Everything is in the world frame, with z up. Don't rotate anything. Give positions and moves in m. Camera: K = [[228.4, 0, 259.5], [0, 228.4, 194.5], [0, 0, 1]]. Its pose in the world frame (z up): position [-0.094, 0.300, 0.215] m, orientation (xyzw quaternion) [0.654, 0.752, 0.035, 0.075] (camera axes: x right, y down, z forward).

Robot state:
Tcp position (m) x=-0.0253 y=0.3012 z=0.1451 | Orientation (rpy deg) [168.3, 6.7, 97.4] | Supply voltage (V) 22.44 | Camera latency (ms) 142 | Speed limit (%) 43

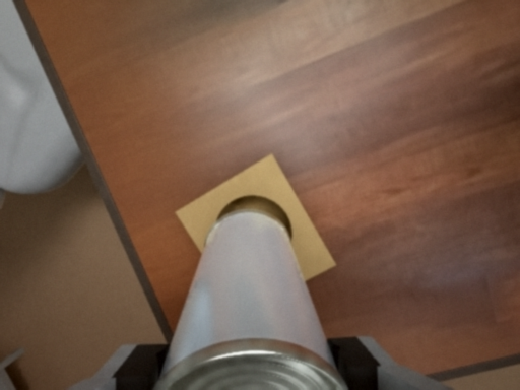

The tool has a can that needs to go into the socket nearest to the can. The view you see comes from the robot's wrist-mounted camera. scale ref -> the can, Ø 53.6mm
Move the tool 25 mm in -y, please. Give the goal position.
x=-0.0253 y=0.2762 z=0.1451

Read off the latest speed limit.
43%
